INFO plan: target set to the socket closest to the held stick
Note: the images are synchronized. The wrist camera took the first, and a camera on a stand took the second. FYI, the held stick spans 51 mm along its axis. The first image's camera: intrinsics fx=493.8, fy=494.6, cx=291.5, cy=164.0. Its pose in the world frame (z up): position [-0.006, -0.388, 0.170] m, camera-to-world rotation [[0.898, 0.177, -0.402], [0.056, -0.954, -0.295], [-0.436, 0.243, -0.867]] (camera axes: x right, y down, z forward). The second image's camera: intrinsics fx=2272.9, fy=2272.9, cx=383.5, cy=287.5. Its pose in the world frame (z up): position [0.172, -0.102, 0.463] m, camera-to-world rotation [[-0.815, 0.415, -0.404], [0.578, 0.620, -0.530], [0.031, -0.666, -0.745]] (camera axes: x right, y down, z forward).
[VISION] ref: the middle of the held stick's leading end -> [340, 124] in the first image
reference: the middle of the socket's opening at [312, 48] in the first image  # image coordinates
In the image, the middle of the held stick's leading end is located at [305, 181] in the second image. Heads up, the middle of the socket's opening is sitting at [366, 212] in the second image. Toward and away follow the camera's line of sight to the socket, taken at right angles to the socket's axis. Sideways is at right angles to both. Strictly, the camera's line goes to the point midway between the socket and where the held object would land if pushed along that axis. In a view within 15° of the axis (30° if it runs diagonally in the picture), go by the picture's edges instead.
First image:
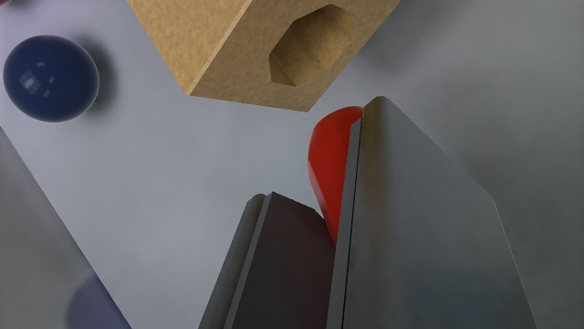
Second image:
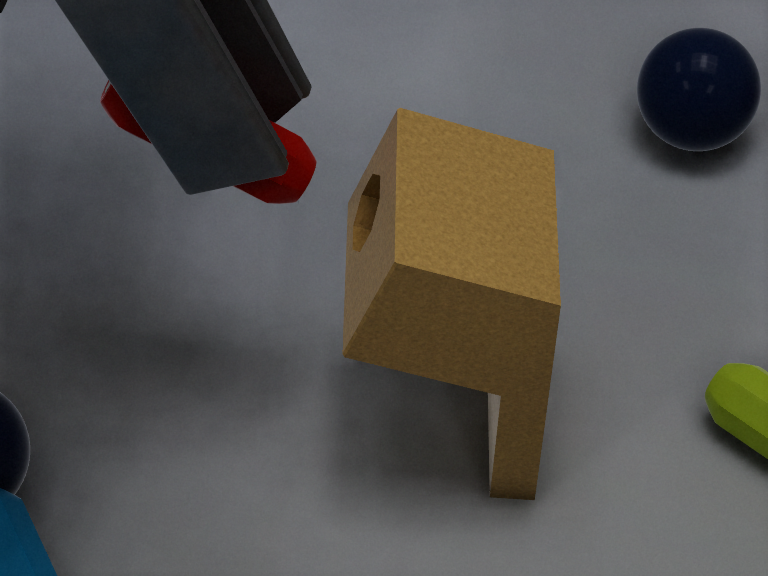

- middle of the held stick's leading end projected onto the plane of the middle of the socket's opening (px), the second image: [365, 197]
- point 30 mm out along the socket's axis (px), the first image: [410, 167]
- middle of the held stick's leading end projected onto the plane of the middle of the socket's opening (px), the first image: [297, 69]
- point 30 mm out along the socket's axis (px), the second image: [242, 179]
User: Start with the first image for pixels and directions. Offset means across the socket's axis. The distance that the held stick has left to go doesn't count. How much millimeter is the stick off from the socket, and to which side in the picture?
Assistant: 5 mm to the left
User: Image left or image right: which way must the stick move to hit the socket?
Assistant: Image right
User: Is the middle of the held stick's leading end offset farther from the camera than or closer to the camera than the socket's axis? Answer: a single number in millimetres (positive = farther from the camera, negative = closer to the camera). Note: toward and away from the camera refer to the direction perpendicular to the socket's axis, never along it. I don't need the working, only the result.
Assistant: +2
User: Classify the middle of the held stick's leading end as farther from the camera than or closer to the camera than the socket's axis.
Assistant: farther
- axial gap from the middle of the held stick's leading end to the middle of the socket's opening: 15 mm
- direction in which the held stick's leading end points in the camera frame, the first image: [-0.32, -0.84, 0.44]
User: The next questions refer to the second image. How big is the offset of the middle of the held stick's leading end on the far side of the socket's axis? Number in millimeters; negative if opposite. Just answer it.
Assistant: +4
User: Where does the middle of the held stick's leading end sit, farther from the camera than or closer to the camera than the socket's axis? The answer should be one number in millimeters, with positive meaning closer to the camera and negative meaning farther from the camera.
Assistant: -4
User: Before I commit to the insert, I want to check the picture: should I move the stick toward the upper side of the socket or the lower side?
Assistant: Move it toward the lower side in the picture.
